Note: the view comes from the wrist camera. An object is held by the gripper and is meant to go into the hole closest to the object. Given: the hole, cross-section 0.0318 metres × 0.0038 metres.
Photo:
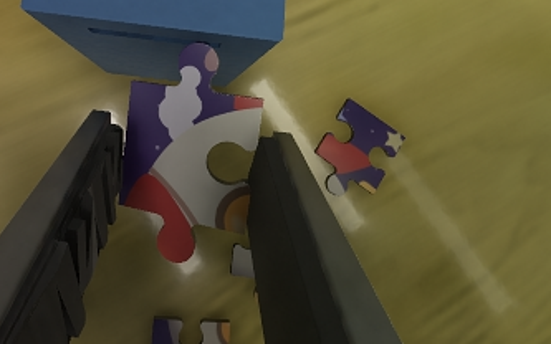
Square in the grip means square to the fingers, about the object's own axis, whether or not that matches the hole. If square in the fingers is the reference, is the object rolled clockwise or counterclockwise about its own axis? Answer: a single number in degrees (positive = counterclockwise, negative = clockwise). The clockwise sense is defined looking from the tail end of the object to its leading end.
+12.2
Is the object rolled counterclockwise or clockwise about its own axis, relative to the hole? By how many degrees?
counterclockwise, 12.7°
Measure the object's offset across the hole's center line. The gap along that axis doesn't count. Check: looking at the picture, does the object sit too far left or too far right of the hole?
Too far right
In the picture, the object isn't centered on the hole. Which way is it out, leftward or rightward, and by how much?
Rightward, 11 mm
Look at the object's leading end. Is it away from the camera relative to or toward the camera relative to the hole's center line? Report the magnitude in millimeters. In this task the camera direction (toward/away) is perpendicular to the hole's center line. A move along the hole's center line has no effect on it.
toward, 5 mm
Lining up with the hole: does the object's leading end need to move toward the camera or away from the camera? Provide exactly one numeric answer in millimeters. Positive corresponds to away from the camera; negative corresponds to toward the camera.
+5
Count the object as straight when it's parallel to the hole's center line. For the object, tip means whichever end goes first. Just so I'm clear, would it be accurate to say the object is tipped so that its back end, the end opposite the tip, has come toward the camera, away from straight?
No
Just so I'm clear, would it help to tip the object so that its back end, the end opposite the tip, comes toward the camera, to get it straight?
Yes
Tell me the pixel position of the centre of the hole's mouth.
(155, 38)
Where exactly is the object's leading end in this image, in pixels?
(201, 42)
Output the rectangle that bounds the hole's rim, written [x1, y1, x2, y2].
[86, 27, 221, 48]
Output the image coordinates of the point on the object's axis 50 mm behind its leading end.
(174, 254)
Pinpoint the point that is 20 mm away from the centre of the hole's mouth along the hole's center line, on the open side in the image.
(143, 121)
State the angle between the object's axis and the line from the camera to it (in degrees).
85.8°
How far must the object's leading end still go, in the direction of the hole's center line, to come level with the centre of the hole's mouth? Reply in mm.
1 mm
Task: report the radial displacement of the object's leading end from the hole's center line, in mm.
12 mm
